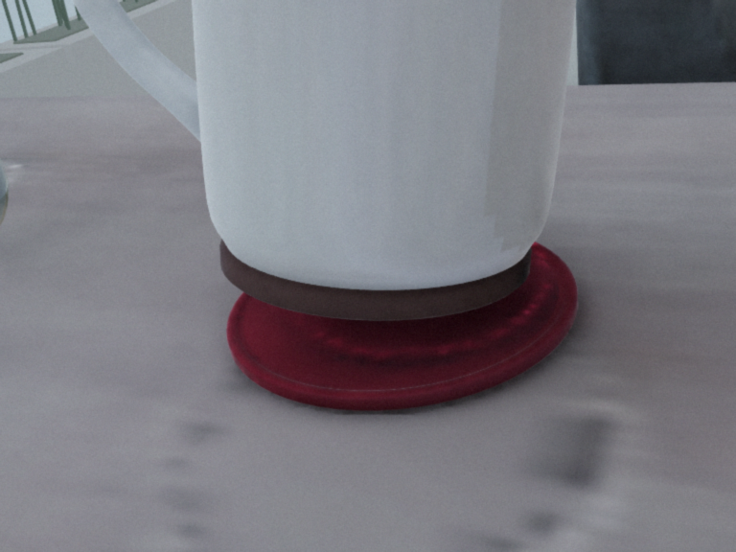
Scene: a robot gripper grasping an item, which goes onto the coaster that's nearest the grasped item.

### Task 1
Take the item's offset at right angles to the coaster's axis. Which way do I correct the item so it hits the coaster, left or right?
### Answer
right

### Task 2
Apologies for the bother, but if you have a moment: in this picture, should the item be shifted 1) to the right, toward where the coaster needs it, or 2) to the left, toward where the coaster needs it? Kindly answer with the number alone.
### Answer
1

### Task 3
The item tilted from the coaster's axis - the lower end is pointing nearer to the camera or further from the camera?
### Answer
nearer

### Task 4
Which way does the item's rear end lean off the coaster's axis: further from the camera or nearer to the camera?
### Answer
further

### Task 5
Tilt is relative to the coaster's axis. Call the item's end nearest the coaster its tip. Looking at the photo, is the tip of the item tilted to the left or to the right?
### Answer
To the left.

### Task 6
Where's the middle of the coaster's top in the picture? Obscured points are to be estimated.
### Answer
[398, 295]

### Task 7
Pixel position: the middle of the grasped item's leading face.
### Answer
[375, 260]

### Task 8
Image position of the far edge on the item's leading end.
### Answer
[367, 215]

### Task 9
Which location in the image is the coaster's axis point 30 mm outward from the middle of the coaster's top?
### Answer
[383, 184]

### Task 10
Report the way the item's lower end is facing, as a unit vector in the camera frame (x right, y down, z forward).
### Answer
[-0.01, 0.93, 0.36]

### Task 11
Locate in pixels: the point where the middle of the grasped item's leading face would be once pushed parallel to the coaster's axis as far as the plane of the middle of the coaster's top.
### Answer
[380, 298]

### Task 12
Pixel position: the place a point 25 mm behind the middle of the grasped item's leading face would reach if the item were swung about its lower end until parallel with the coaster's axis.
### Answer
[360, 165]

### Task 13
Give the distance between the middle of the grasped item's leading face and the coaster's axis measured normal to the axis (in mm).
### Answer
4.6
